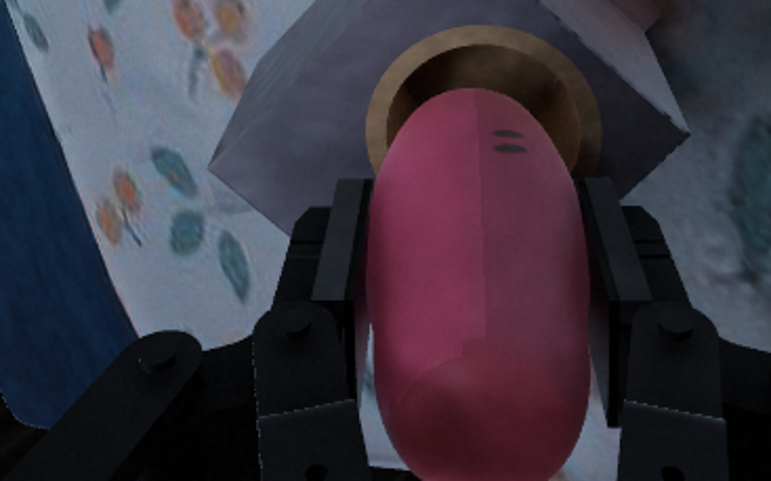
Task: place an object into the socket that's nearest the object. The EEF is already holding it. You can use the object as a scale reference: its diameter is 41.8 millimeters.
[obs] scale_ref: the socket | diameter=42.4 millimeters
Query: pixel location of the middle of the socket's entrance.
[483, 135]
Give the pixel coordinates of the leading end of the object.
[471, 157]
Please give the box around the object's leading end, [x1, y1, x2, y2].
[394, 86, 549, 226]
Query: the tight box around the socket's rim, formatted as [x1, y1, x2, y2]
[386, 44, 580, 222]
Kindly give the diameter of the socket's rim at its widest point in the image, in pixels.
195
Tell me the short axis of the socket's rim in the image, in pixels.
177
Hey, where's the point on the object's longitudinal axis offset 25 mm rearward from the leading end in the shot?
[474, 231]
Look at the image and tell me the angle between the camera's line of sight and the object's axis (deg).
32
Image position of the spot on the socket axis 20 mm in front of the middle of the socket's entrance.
[485, 189]
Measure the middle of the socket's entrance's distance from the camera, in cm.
21.2 cm
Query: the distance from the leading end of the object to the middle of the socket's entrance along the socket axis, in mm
2
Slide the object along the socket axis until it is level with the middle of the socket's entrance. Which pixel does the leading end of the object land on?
[471, 153]
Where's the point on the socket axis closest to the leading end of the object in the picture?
[483, 139]
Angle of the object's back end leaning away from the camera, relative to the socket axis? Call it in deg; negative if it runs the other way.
0
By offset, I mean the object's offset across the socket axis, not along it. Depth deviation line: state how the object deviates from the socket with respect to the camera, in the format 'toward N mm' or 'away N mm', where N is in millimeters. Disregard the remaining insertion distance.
away 4 mm
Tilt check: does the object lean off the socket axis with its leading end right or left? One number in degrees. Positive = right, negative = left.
-1
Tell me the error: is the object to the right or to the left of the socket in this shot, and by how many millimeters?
To the left, 3 millimeters
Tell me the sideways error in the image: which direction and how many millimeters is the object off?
Left, 3 mm
